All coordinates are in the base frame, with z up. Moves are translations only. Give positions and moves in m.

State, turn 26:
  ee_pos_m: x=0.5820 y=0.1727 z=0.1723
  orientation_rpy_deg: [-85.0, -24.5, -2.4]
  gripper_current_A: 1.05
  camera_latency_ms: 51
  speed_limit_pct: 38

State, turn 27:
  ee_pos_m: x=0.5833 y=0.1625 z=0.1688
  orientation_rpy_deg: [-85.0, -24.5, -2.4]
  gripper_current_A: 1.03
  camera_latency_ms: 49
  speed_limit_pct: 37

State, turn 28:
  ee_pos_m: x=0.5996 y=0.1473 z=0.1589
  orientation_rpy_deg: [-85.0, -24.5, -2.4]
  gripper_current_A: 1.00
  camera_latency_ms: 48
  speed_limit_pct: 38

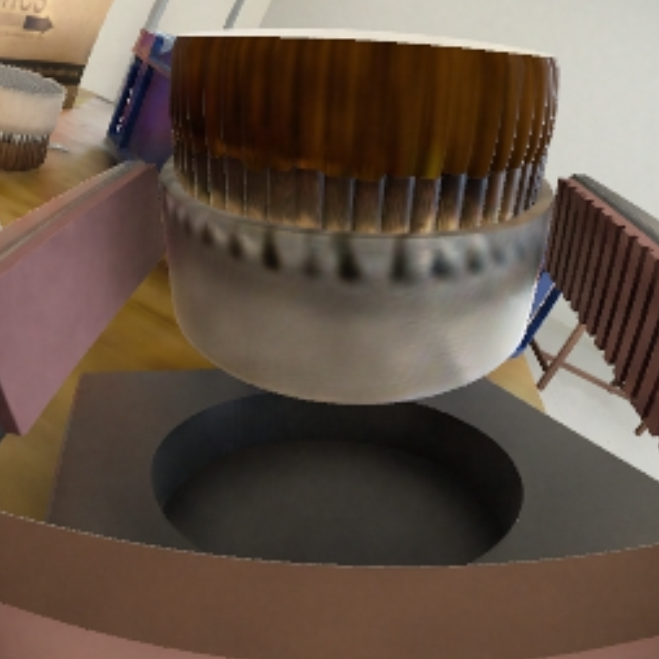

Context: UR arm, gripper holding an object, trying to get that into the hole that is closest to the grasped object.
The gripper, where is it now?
x=0.5996 y=0.1473 z=0.1589
